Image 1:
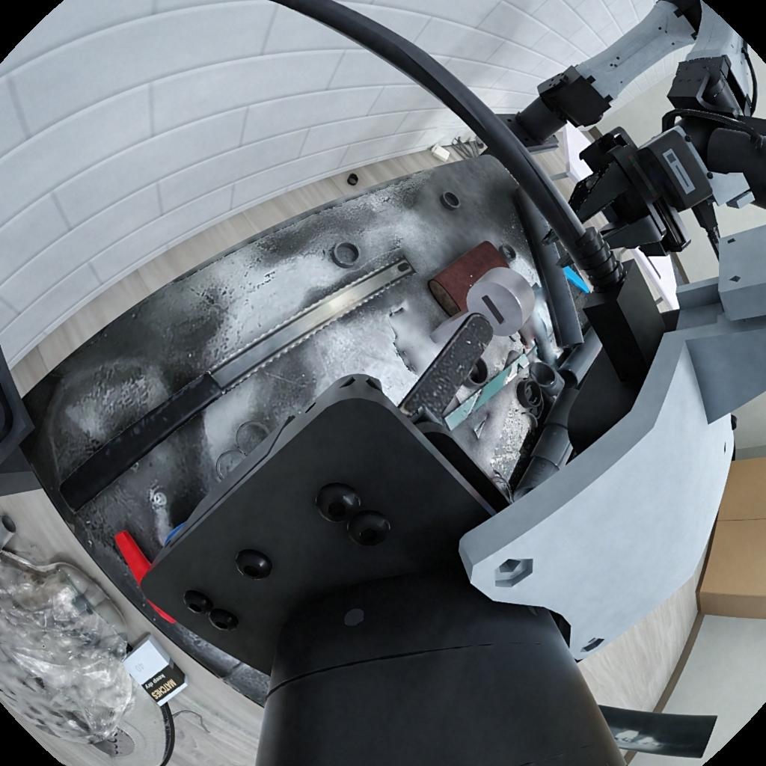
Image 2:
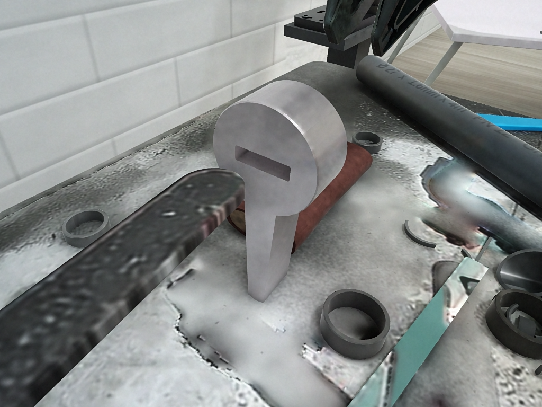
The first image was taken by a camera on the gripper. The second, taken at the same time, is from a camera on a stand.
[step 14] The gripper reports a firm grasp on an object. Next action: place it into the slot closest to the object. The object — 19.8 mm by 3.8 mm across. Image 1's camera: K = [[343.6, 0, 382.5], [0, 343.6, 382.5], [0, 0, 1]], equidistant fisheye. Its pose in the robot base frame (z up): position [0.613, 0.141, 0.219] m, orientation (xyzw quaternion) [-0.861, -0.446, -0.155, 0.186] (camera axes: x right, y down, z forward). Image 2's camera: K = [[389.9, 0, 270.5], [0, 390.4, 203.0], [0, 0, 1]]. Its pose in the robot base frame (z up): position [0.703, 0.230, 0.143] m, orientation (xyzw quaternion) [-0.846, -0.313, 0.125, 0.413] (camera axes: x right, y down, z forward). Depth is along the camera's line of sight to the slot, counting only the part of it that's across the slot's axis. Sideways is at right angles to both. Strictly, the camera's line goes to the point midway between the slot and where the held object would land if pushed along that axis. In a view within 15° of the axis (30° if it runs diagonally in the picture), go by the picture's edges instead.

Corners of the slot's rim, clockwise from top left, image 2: [234, 144], [290, 167], [289, 182], [235, 159]
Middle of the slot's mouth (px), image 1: [493, 309]
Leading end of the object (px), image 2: [229, 174]
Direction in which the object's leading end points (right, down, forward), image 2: [0.47, -0.51, 0.72]
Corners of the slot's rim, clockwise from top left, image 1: [481, 297], [487, 294], [506, 322], [500, 324]
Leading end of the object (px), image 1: [485, 319]
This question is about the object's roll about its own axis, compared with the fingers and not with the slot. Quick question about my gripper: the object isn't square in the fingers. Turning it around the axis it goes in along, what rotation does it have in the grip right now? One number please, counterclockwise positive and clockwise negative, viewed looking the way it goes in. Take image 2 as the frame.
7°
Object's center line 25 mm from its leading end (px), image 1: [468, 344]
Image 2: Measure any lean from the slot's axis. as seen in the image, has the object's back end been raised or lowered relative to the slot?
it's been lowered.
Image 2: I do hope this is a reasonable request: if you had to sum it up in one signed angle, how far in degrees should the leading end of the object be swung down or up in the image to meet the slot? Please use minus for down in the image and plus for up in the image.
-2°
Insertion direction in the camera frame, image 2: [0.54, -0.51, 0.67]
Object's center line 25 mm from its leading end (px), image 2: [174, 220]
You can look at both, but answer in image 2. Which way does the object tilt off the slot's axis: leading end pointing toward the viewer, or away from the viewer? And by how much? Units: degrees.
Away, 4 degrees
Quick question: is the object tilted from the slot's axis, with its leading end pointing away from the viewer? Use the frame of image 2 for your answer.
Yes
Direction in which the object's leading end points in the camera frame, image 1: [0.58, -0.68, 0.46]
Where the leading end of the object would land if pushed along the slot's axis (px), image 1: [497, 306]
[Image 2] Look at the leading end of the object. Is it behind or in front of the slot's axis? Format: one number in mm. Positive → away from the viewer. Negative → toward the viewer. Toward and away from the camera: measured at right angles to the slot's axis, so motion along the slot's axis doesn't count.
-2
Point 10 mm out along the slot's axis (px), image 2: [243, 177]
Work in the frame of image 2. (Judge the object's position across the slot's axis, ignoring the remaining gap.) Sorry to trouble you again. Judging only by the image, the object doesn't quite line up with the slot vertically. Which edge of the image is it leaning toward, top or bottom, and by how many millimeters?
Top, 3 mm
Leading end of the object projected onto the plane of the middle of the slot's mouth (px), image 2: [259, 151]
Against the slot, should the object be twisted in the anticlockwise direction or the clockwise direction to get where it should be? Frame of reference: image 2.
clockwise
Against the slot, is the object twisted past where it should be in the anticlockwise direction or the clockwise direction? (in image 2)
anticlockwise
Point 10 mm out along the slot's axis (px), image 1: [486, 317]
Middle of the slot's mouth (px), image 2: [261, 163]
